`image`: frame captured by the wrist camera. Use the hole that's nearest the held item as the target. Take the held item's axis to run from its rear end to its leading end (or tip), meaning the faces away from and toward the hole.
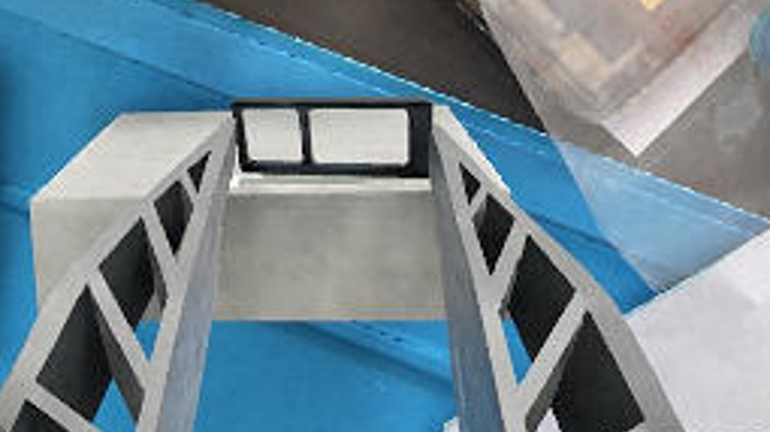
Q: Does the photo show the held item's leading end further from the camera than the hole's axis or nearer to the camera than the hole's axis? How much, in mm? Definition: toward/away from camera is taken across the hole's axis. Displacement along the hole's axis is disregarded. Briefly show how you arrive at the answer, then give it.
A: Leading end at [335, 174], hole at [337, 179]
Gap along the axis ≈ 5.7 mm
Pushed straight in, it lands at [336, 209]
Its miss has a component of 29.5 px nearer to the camera
Scale that way ≈ 1.63 px/mm
Offset = 29.5 / 1.63 = 18.1 mm
Answer: 18.1 mm nearer
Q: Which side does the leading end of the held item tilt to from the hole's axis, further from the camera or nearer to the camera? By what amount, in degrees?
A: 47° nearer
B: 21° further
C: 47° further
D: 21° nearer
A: B
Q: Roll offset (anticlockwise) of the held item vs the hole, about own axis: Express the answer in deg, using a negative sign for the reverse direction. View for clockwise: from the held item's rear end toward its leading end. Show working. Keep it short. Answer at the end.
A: Across its leading end, its midline runs from [241, 173] to [432, 176]
Matched to the hole, that would run from [240, 177] to [431, 172]
So it's rolled about 4° clockwise
Answer: -4
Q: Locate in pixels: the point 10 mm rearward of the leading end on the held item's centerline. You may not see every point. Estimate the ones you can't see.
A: [333, 122]
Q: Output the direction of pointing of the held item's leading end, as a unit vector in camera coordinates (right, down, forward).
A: [0.10, 0.87, 0.49]
